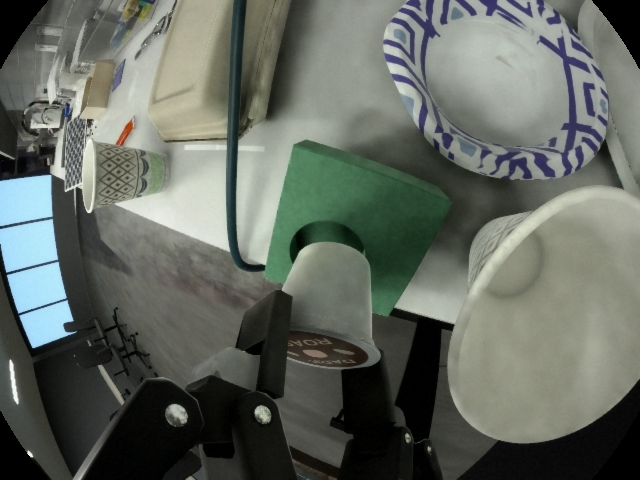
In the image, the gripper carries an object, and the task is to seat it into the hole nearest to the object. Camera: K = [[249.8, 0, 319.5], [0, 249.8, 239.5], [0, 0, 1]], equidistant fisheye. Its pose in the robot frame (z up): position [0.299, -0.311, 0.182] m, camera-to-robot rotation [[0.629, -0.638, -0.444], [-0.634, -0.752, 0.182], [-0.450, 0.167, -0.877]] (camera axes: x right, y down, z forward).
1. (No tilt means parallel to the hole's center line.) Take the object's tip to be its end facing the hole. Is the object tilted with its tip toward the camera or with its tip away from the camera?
It's tilted 19° with its tip toward the camera.
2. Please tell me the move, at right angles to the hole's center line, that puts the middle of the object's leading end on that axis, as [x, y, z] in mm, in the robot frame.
[-5.7, 1.8, 0.8]
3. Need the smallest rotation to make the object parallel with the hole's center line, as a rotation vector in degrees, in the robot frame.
[-10, 15, 6]
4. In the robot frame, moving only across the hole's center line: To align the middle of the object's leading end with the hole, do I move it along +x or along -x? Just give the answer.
-x
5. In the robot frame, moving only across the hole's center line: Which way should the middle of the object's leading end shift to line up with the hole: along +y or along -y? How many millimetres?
+y, 1.8 mm
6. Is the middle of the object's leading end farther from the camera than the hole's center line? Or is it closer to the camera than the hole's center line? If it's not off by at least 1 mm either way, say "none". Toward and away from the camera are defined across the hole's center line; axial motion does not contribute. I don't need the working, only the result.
closer
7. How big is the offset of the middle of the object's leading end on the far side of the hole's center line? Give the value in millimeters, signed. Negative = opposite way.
-4.0
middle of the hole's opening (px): (326, 255)
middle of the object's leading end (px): (333, 267)
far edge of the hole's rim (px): (320, 285)
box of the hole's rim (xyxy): [289, 220, 365, 285]
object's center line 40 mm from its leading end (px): (317, 342)
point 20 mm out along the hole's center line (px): (321, 276)
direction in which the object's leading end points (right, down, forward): [0.18, -0.71, 0.68]
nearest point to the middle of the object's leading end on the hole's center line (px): (322, 271)
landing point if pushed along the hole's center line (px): (336, 251)
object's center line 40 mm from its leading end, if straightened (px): (321, 326)
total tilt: 19 degrees
